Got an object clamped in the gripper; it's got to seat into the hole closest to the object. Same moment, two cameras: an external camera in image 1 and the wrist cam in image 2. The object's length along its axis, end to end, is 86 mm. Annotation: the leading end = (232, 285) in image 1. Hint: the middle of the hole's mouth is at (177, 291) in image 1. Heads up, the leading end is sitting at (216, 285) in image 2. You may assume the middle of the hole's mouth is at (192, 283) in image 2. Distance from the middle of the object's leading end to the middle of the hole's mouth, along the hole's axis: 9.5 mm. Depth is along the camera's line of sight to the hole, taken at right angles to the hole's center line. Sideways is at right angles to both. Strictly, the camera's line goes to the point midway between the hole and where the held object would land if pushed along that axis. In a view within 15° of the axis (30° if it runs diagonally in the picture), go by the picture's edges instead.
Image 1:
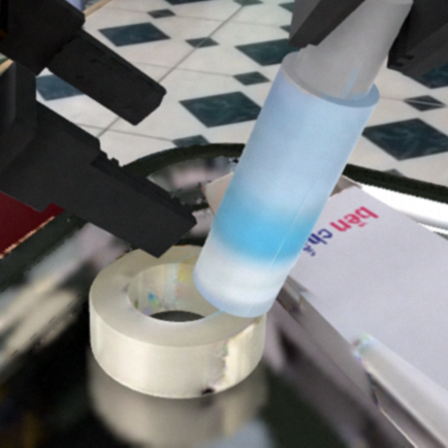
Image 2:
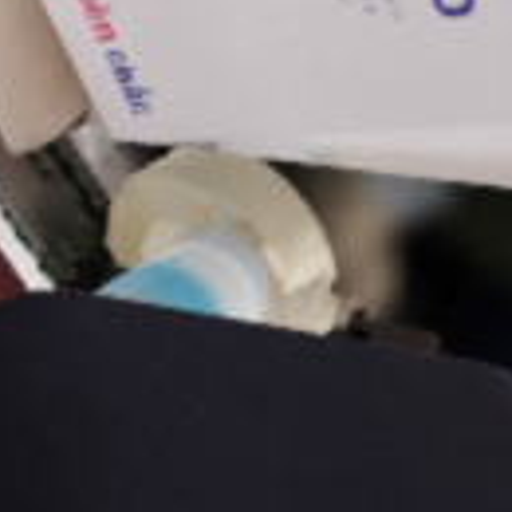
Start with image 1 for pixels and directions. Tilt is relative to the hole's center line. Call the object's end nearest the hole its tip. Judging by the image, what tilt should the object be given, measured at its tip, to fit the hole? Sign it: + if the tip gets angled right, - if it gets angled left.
16.7°
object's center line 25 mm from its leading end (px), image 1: (267, 211)
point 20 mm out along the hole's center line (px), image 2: (125, 331)
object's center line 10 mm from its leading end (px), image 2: (191, 303)
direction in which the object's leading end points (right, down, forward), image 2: [0.46, -0.18, 0.87]
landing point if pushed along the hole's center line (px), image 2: (247, 262)
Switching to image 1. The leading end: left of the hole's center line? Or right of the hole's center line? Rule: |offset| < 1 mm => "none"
right
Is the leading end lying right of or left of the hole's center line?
right
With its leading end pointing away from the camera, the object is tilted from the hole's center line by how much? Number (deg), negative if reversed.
7.4
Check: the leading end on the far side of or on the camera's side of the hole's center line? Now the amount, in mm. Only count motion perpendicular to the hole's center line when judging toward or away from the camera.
10 mm to the camera's side
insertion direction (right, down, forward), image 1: [0.04, 0.90, 0.44]
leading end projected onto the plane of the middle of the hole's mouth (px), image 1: (231, 316)
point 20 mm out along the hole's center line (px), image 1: (178, 227)
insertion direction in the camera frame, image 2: [0.65, -0.36, 0.67]
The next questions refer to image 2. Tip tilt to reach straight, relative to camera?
18.2° toward the camera.
